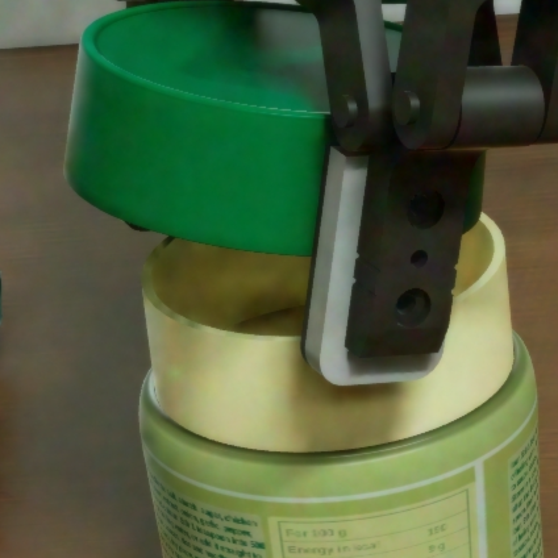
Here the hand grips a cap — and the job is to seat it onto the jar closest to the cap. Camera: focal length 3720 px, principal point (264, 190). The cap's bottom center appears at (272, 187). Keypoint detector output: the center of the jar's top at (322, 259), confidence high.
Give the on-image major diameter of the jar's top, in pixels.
369 px

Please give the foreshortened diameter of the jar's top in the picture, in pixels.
154 px

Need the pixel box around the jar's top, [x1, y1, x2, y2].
[139, 185, 505, 340]

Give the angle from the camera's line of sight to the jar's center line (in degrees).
65.3°

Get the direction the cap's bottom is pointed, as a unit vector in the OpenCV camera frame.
[-0.10, 0.95, 0.30]

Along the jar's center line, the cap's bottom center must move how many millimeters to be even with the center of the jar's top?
19.5 mm

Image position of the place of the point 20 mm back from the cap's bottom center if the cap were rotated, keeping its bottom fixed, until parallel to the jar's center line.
(260, 74)

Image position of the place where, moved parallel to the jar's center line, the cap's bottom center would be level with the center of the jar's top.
(284, 295)

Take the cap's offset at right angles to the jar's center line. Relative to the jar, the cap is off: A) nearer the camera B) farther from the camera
A

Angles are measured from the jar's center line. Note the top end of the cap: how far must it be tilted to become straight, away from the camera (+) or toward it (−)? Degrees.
-5.8°

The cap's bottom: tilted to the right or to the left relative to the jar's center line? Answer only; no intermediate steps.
Left

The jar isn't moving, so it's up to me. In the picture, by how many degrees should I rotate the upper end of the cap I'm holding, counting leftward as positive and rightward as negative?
11.8°
